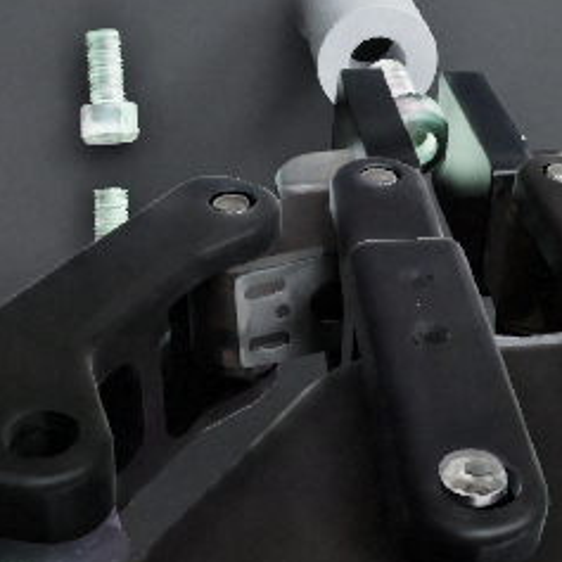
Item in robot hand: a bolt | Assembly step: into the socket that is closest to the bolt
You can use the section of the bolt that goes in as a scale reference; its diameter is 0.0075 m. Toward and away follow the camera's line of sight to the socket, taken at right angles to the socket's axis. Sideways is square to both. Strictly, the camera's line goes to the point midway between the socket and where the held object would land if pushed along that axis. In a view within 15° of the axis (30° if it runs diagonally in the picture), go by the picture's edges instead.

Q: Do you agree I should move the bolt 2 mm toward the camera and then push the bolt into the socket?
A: Not yet. Tilt the bolt's back end 6° toward the camera, pivoting on its leading end. Then make that move, and slide it straight in.
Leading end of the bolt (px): (385, 78)
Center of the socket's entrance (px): (377, 64)
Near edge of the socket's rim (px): (367, 38)
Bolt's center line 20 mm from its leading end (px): (411, 135)
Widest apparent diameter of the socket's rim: 59 px
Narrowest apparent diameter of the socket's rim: 54 px
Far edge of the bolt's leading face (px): (392, 94)
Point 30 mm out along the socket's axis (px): (407, 136)
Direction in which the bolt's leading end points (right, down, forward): [-0.11, -0.47, 0.88]
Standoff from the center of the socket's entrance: 2 mm
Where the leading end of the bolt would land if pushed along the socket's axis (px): (384, 74)
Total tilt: 6°
